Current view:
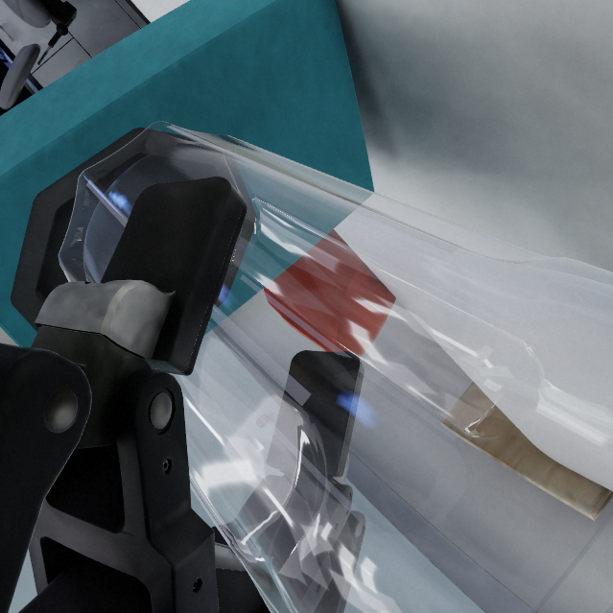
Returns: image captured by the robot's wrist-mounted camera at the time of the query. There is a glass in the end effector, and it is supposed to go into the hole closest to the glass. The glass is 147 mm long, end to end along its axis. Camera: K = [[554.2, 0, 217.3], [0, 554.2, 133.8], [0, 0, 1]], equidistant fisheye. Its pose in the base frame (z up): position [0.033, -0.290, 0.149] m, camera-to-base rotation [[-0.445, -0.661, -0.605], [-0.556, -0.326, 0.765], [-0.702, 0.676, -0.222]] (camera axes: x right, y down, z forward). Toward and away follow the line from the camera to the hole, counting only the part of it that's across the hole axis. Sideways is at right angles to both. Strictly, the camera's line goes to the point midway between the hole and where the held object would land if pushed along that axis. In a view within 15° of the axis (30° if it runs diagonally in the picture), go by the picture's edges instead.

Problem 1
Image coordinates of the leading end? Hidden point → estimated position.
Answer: x=161, y=225

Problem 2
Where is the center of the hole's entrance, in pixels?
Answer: x=144, y=258

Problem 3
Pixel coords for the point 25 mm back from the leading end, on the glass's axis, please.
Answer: x=204, y=262

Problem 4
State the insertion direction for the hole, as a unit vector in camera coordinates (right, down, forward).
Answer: [-0.56, -0.33, 0.76]

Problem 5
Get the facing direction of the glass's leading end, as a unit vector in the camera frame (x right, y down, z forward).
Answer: [-0.55, -0.29, 0.78]

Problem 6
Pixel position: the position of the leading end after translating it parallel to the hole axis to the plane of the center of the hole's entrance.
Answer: x=157, y=220

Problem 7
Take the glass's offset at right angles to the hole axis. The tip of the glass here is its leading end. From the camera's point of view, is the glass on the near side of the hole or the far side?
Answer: The near side.

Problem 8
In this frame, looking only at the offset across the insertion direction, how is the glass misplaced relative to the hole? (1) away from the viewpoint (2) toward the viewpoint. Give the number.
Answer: 2

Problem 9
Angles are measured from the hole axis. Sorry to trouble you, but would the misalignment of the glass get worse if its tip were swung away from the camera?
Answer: Yes

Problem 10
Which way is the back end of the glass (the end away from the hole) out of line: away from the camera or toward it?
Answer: Toward it

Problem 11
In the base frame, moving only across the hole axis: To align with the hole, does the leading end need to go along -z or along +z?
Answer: +z

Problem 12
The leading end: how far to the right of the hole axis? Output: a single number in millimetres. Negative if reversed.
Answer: +11.4

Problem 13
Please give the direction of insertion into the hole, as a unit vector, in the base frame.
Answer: [0.00, 1.00, 0.00]

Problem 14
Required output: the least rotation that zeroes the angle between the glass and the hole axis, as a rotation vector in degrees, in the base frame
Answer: [-1, 0, -2]
